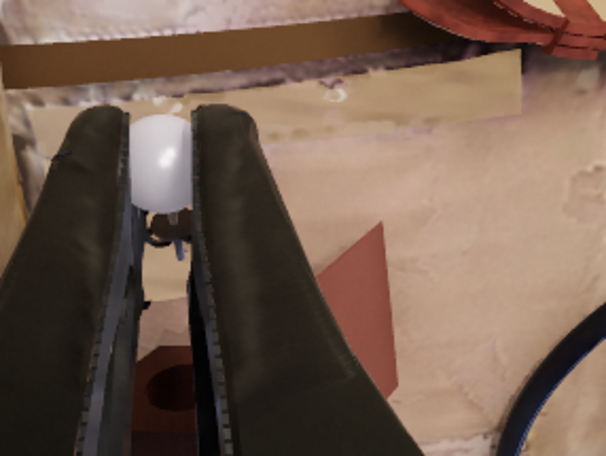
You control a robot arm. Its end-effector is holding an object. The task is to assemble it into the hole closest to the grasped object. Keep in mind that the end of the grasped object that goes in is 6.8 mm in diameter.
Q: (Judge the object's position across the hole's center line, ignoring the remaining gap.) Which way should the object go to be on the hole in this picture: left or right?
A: left
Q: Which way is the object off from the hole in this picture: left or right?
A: right
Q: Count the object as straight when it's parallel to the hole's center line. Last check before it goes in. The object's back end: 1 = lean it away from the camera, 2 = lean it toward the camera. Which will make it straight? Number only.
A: 1
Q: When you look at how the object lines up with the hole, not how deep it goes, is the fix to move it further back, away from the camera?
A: No
